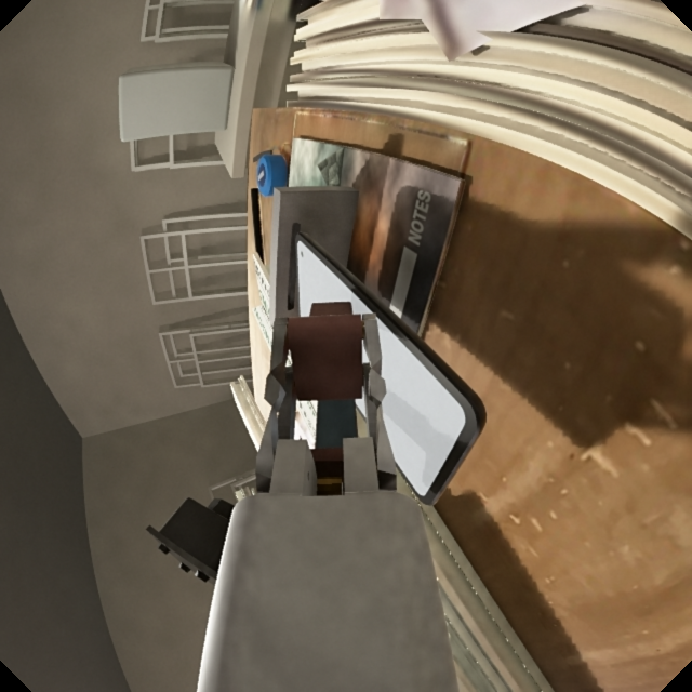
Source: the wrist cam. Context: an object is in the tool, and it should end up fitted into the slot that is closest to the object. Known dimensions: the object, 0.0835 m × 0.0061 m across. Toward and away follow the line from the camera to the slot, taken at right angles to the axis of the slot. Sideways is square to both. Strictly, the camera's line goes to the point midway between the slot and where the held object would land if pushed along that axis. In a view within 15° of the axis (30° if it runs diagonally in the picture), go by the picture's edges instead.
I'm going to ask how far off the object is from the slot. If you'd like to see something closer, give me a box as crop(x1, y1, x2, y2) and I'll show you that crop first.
crop(150, 130, 570, 550)
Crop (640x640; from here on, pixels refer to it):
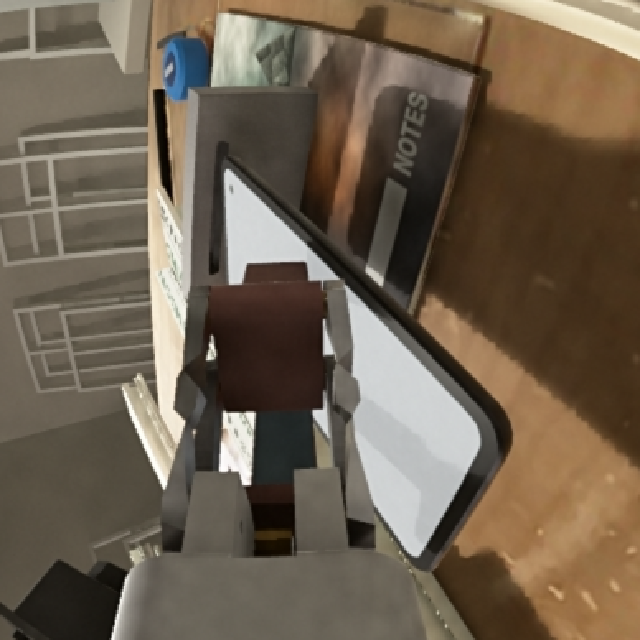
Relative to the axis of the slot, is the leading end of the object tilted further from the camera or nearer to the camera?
Further
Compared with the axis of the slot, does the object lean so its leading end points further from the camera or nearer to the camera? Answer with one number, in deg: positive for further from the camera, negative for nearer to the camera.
4
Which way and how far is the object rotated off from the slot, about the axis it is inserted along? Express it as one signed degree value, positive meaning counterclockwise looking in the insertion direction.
+5°
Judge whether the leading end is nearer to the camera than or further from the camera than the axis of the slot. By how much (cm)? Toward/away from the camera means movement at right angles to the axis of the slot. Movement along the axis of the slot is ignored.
Nearer, 0.4 cm
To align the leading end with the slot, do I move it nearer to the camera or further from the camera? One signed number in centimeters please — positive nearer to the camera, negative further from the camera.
-0.4
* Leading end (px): (228, 225)
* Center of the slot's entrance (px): (217, 212)
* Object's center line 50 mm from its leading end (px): (267, 274)
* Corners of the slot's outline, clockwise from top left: (216, 141), (229, 140), (219, 273), (208, 275)
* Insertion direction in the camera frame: [-0.49, -0.62, 0.62]
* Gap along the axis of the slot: 2.1 cm
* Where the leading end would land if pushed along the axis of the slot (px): (213, 208)
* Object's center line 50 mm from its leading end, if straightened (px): (271, 278)
